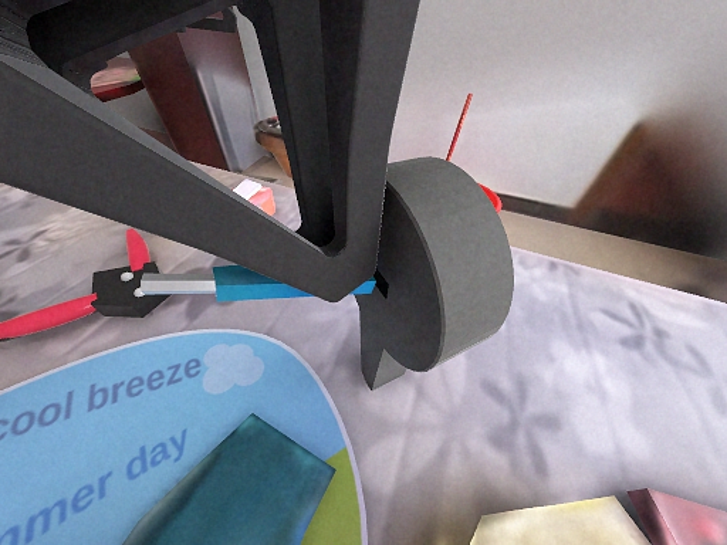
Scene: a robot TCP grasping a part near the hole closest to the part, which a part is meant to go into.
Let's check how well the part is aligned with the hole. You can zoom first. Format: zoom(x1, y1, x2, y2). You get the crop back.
zoom(180, 110, 460, 390)
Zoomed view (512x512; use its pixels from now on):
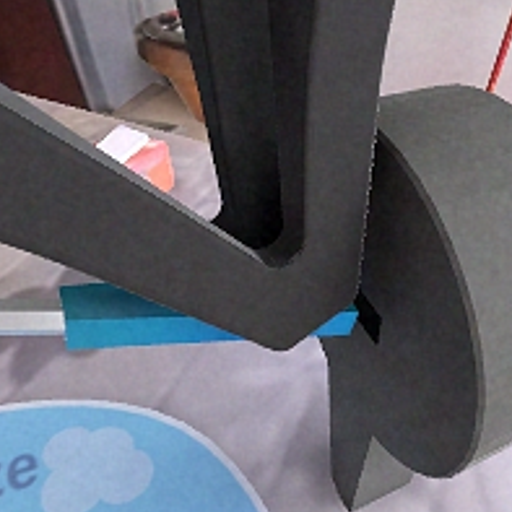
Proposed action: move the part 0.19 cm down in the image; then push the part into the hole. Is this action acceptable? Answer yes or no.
No. Tilt the part's tail end 13° down in the image and 12° away from the camera, pivoting on its leading end. Then make that move, and guide it straight in.
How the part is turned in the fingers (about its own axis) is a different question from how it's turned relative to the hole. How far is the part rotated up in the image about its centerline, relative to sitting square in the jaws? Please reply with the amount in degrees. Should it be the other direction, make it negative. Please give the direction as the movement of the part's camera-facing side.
-13
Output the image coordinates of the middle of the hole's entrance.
(356, 301)
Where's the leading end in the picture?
(336, 296)
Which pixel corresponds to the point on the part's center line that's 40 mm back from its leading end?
(58, 315)
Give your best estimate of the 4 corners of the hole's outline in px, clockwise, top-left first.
(335, 256), (381, 318), (377, 347), (334, 286)
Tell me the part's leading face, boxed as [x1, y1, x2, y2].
[316, 260, 359, 334]
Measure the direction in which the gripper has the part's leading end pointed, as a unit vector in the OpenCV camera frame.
[0.86, -0.06, 0.50]
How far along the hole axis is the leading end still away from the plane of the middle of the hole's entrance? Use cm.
0.33 cm
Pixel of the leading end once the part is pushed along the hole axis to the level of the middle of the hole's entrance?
(353, 290)
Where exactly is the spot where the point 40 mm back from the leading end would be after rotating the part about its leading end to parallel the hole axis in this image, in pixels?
(78, 383)
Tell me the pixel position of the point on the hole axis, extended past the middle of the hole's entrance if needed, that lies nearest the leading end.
(338, 307)
